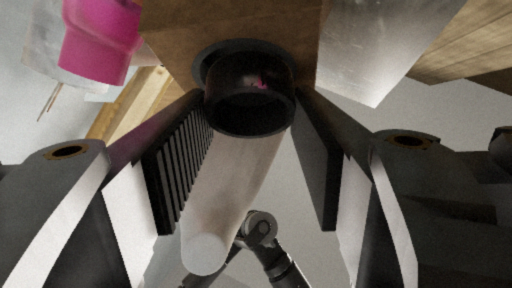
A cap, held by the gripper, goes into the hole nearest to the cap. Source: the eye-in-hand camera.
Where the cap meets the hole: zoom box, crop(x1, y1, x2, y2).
crop(140, 0, 350, 210)
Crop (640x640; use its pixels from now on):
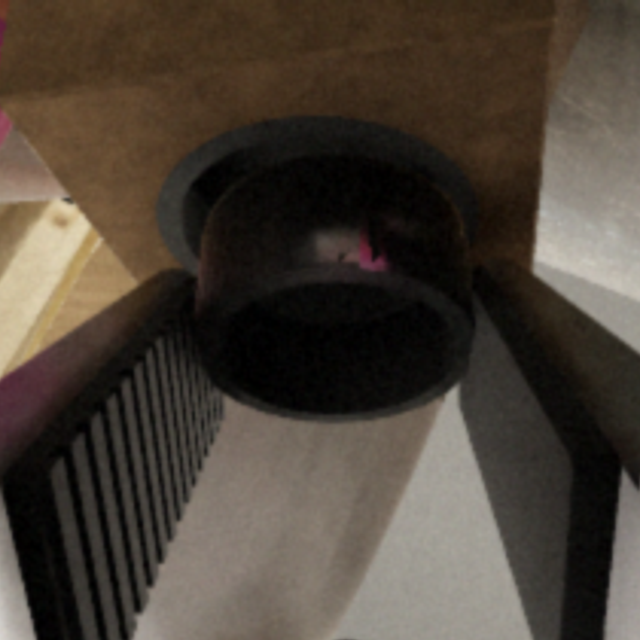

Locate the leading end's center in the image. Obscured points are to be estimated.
(335, 247)

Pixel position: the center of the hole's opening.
(319, 231)

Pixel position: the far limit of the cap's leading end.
(334, 322)

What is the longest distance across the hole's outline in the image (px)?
276

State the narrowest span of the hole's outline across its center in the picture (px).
166

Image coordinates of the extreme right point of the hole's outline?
(454, 232)

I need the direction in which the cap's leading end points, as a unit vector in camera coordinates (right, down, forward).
[-0.02, -0.89, 0.45]

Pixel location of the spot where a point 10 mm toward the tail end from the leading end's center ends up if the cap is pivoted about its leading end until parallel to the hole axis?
(335, 312)

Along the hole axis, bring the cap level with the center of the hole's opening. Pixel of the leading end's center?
(334, 223)

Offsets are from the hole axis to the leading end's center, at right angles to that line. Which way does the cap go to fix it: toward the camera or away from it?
Away from the camera, 1.8 mm.

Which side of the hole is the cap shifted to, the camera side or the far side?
The camera side, 1.8 mm.

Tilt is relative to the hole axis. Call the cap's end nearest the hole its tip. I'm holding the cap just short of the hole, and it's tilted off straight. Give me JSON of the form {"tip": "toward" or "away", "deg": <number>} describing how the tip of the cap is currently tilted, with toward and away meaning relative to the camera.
{"tip": "away", "deg": 6}

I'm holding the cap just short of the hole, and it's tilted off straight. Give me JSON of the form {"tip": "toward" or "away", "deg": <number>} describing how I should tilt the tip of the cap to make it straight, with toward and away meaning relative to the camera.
{"tip": "toward", "deg": 6}
